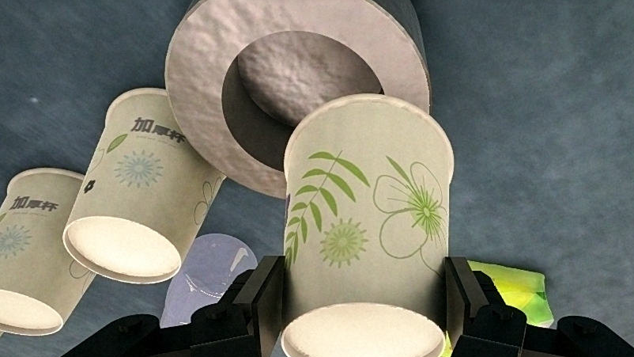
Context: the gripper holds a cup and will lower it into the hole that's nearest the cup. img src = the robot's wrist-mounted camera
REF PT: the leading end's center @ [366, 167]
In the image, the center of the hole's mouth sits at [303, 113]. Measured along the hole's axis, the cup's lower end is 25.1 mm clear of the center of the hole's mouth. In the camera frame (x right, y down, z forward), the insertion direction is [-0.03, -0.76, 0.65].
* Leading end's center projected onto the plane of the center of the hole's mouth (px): [366, 132]

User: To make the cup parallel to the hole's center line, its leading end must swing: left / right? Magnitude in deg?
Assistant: 1.5° left
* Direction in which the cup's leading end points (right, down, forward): [-0.01, -0.75, 0.66]
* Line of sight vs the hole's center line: 35.6°

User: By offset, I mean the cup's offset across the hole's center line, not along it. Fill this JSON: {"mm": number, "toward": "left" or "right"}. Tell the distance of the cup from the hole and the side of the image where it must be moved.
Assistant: {"mm": 30.0, "toward": "left"}

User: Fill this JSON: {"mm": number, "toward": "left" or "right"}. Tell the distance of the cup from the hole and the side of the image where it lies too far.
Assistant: {"mm": 30.0, "toward": "right"}
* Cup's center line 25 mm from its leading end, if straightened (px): [367, 208]

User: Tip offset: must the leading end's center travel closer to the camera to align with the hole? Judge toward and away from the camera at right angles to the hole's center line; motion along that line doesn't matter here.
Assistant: Yes
